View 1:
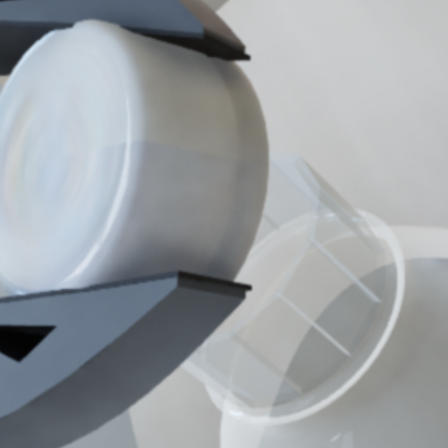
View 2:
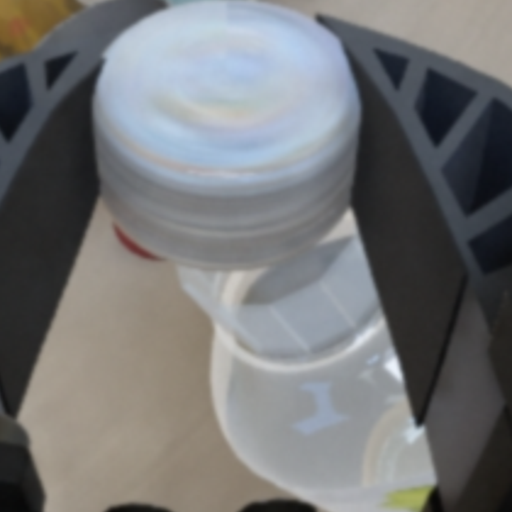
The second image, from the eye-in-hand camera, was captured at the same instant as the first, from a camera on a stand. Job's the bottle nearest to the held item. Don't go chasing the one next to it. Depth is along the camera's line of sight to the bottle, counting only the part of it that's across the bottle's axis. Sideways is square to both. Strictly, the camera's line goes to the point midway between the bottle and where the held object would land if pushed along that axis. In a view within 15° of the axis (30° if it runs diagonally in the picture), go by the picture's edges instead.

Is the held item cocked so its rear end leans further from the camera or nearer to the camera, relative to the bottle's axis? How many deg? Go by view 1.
12 deg nearer
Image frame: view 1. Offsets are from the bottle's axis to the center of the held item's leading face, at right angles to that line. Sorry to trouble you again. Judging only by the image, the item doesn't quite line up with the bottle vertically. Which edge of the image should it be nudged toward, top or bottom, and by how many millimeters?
Bottom, 1 mm
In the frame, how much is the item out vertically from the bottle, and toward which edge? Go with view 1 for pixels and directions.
1 mm, toward the top edge
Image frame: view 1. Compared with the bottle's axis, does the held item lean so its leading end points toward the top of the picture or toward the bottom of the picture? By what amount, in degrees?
22 deg up
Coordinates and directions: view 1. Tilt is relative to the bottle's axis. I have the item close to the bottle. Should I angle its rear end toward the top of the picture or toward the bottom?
Top
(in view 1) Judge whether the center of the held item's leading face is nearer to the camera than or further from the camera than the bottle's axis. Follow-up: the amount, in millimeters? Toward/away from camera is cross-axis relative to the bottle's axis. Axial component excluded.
1 mm nearer
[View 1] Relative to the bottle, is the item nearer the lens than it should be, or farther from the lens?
Nearer
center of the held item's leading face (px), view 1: (169, 186)
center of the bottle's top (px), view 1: (222, 245)
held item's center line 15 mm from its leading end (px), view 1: (83, 167)
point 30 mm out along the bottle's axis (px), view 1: (84, 125)
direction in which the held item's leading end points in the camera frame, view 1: [0.76, 0.20, 0.62]
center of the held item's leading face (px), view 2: (227, 167)
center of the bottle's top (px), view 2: (266, 225)
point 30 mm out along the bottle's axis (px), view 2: (185, 112)
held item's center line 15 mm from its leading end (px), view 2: (227, 102)
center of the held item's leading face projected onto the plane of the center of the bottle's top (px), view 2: (263, 217)
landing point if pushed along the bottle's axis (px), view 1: (232, 241)
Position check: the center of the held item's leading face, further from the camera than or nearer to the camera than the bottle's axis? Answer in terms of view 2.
further
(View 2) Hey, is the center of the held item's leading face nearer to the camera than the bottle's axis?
no
